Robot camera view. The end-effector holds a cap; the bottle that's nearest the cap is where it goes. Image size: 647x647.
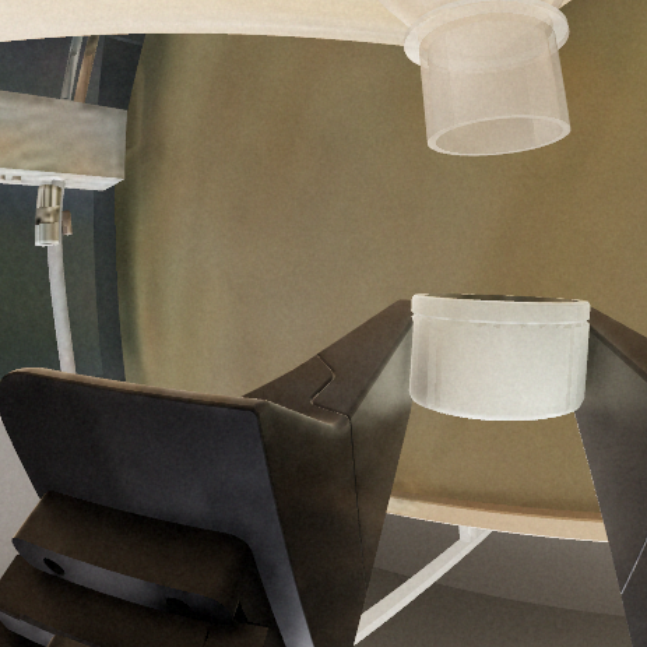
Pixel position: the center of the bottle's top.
(499, 138)
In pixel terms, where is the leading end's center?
(501, 297)
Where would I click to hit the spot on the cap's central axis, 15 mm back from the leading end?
(497, 378)
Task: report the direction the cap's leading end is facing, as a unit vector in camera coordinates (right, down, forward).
[0.04, -1.00, 0.03]
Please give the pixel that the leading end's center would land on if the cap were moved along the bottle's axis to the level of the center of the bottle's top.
(487, 150)
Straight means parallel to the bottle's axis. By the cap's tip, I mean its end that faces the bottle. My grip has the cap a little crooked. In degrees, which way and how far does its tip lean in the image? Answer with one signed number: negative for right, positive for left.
-7°
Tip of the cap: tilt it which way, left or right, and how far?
7° to the left
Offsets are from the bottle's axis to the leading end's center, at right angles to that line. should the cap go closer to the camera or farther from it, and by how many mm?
closer to the camera, 8.0 mm
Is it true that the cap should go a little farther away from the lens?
No
